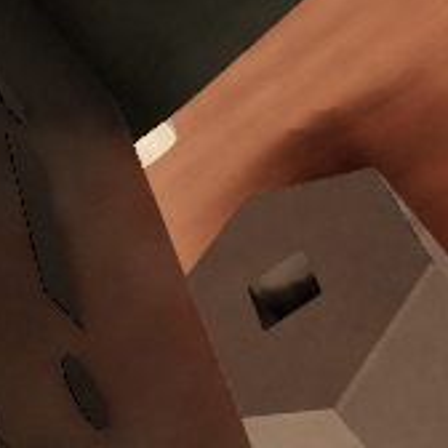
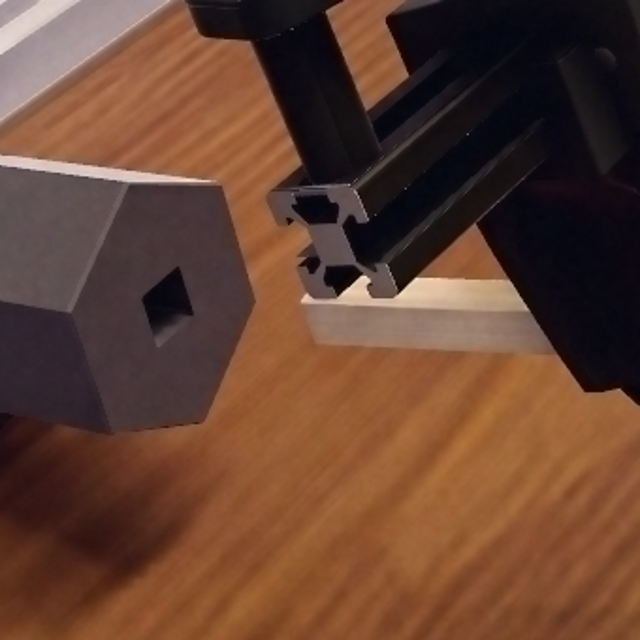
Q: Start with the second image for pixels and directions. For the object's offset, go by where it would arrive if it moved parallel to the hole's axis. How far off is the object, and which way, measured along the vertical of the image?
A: 3 mm toward the top

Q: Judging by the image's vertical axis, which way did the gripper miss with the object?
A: Up

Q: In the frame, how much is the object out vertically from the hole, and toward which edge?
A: 3 mm, toward the top edge

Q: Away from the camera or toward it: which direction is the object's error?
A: Toward the camera.

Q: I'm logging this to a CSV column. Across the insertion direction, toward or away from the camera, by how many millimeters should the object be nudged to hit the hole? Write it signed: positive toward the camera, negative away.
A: -2

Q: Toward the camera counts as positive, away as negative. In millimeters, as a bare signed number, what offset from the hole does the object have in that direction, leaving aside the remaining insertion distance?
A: 2

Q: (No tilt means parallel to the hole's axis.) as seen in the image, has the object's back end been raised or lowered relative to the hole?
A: it's been raised.

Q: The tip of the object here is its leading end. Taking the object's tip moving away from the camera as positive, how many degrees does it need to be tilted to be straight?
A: -5°
